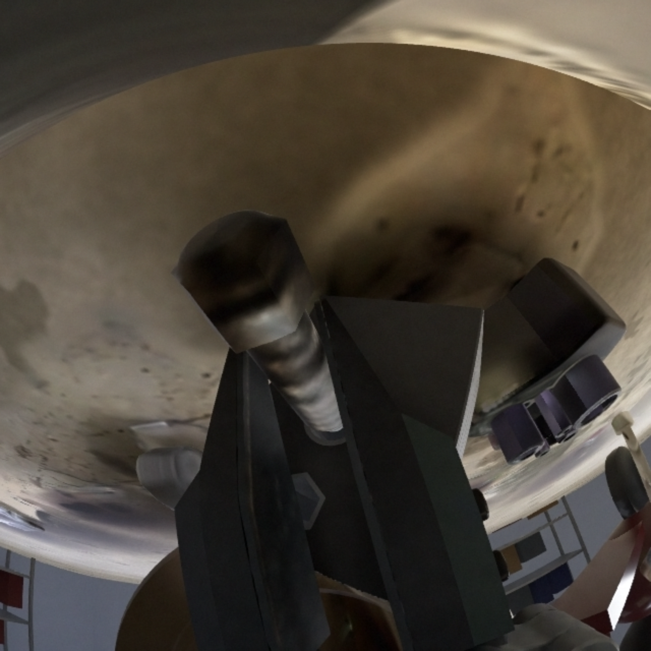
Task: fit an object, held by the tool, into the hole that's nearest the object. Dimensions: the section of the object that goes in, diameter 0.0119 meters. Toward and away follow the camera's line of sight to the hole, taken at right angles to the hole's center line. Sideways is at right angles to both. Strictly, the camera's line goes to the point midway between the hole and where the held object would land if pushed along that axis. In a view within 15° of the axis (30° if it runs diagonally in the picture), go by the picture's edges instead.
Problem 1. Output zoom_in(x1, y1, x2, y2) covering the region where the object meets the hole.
zoom_in(250, 310, 470, 530)
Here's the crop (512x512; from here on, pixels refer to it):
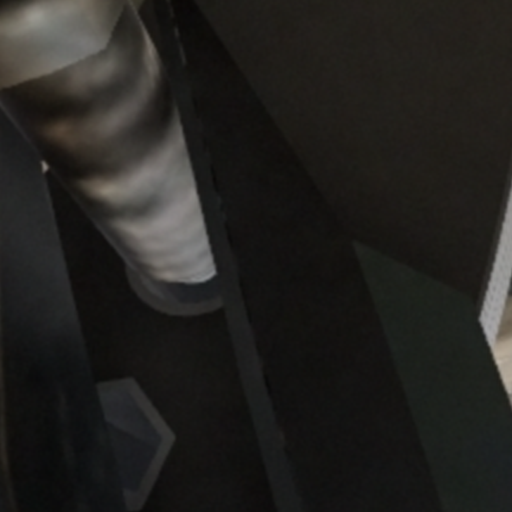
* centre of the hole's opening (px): (194, 245)
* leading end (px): (198, 259)
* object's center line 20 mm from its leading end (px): (131, 158)
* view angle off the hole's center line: 32°
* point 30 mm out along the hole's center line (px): (76, 79)
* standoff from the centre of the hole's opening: 1.6 mm
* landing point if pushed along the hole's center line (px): (203, 265)

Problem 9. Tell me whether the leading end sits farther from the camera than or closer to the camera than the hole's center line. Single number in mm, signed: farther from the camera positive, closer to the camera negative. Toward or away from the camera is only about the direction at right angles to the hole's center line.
-2.7

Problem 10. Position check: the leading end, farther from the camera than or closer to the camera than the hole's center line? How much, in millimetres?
2.7 mm closer

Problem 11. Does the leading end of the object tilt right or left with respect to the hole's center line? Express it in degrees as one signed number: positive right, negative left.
-1

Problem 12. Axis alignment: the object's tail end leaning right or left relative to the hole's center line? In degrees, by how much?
1° right
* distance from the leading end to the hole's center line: 2.8 mm
